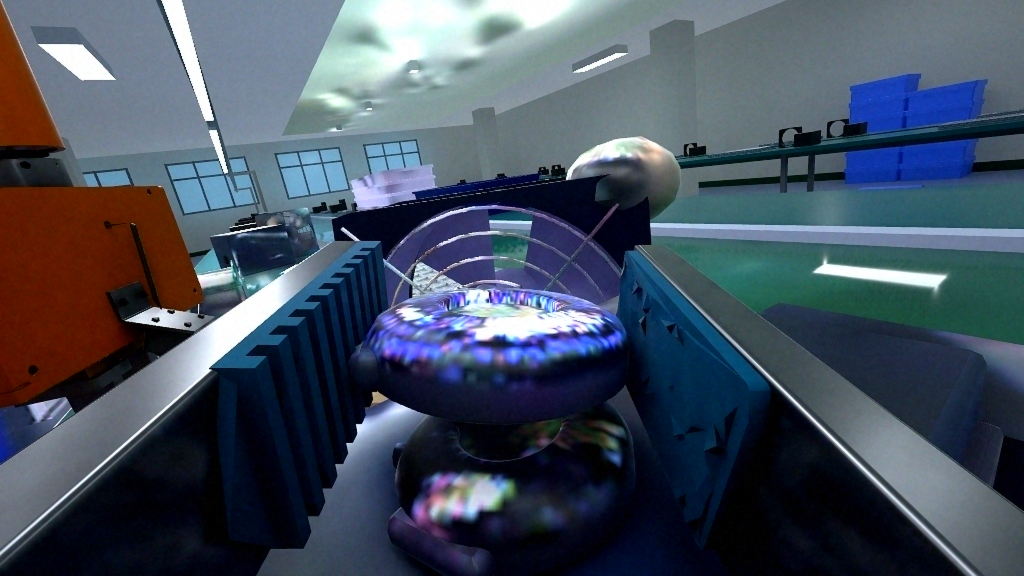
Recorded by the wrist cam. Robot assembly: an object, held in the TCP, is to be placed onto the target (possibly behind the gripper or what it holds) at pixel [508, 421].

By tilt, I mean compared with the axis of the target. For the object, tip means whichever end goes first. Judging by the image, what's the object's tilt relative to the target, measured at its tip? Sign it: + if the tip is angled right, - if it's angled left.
-11°
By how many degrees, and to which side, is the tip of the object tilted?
11° to the left
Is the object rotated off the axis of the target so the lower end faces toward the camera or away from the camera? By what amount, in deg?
toward, 5°
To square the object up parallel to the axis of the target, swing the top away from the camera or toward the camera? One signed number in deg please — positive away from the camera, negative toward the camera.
-5
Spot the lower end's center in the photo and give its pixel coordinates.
(499, 366)
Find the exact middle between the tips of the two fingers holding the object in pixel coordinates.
(500, 303)
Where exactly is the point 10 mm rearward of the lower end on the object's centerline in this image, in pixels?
(499, 313)
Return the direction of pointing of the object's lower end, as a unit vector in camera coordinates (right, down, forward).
[-0.02, 0.98, 0.18]
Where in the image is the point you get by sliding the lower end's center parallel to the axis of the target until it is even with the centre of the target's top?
(509, 422)
